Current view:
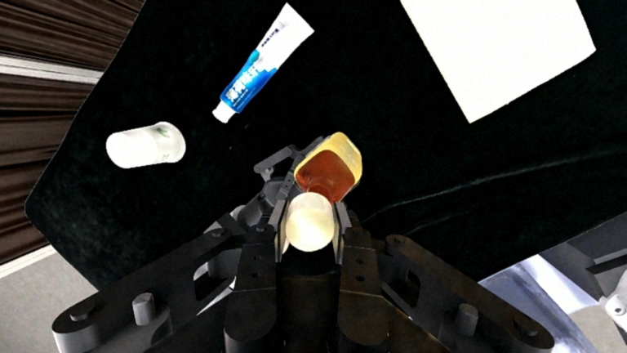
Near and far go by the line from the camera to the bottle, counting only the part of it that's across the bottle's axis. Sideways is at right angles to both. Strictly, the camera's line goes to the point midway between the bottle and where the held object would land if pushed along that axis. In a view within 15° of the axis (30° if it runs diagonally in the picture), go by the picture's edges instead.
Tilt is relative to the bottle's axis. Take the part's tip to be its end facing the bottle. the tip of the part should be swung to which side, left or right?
right
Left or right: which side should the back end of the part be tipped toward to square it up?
Left
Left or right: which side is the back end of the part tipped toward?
Right
